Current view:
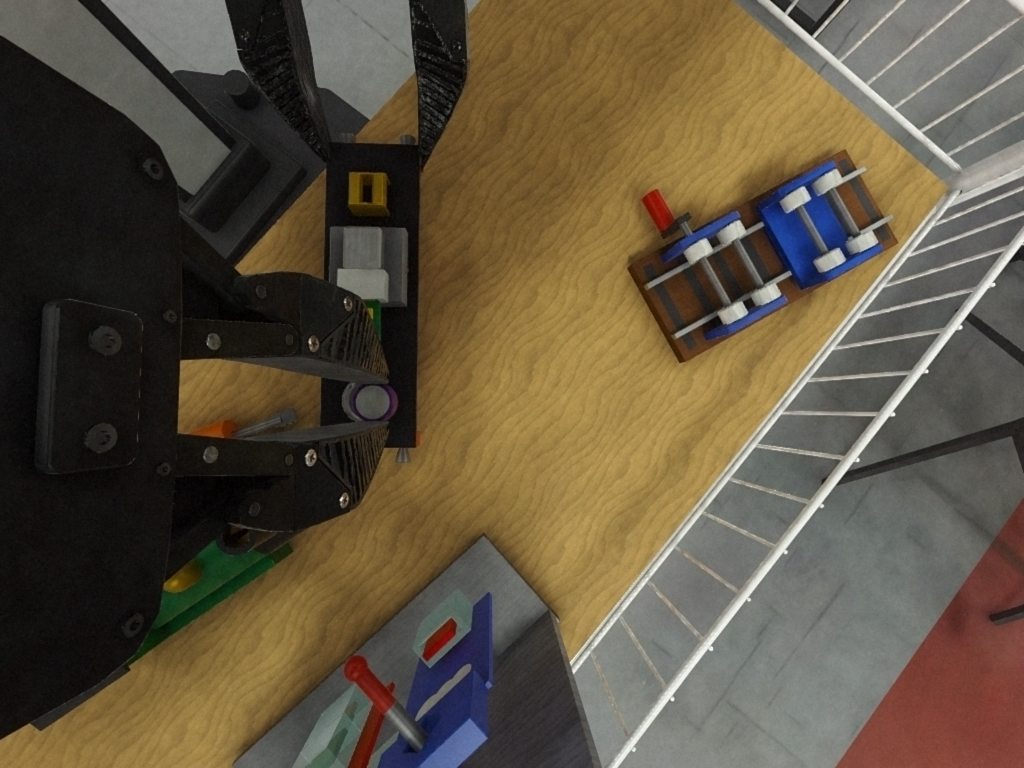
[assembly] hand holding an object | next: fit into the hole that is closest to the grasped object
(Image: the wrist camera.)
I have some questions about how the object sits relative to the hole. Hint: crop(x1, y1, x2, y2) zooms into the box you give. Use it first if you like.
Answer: crop(350, 360, 480, 490)
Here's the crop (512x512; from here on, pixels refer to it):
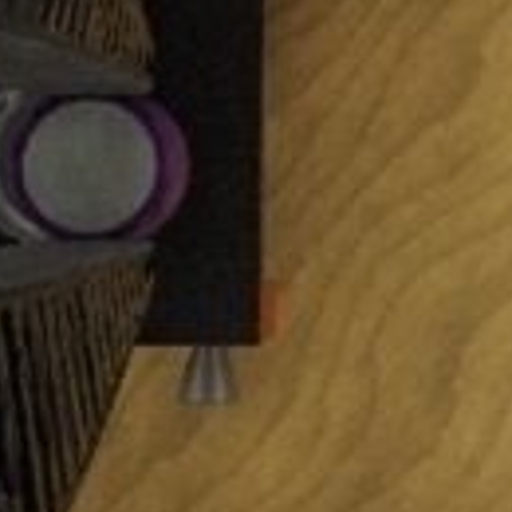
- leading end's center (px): [111, 166]
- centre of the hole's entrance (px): [60, 158]
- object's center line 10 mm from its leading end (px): [89, 165]
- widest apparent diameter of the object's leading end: 156 px
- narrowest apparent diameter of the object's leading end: 153 px
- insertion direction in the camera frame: [-0.05, 0.04, 1.00]
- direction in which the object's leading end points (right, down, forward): [-0.04, 0.05, 1.00]
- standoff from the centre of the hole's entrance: 16 mm
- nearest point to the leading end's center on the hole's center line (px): [23, 157]
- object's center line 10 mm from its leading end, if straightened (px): [89, 166]
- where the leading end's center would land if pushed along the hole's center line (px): [142, 167]
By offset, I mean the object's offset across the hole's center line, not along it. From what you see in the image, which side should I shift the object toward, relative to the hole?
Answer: The left
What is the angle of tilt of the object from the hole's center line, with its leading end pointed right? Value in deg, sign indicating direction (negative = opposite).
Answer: 0.2
